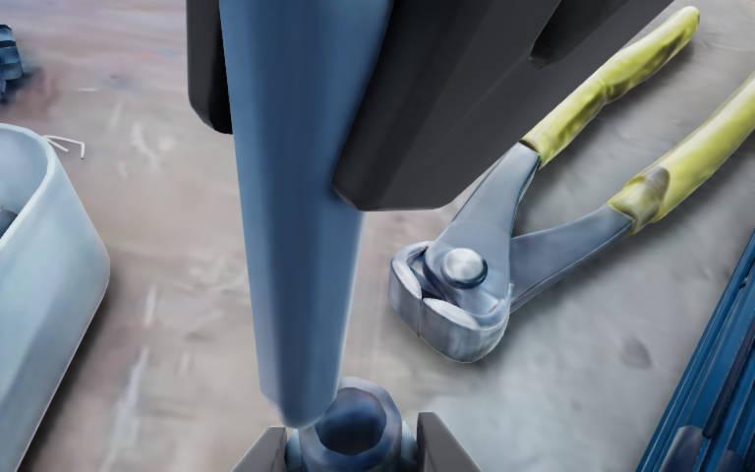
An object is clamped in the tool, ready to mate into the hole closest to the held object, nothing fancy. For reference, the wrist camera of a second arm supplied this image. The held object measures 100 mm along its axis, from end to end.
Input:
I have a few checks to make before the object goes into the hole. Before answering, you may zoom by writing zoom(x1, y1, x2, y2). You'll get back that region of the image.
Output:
zoom(130, 152, 450, 472)
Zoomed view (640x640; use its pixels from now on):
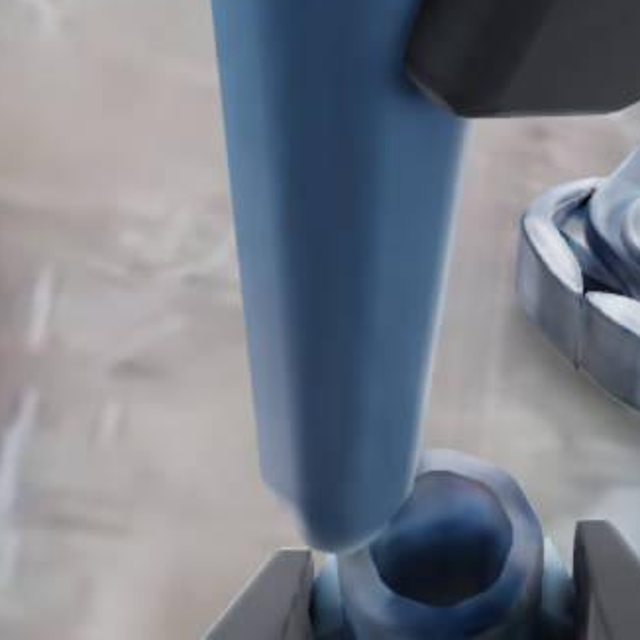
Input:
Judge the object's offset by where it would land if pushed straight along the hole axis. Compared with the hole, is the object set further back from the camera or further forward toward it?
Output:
Further back
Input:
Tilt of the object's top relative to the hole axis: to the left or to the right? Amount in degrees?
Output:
Right, 4°
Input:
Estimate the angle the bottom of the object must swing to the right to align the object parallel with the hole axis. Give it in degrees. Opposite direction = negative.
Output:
4
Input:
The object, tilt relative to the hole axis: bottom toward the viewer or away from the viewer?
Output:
Away
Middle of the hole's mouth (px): (440, 536)
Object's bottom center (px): (338, 507)
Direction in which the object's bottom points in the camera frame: [-0.10, 0.58, 0.81]
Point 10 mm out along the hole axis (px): (439, 469)
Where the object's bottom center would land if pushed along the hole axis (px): (342, 530)
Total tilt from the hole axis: 7°
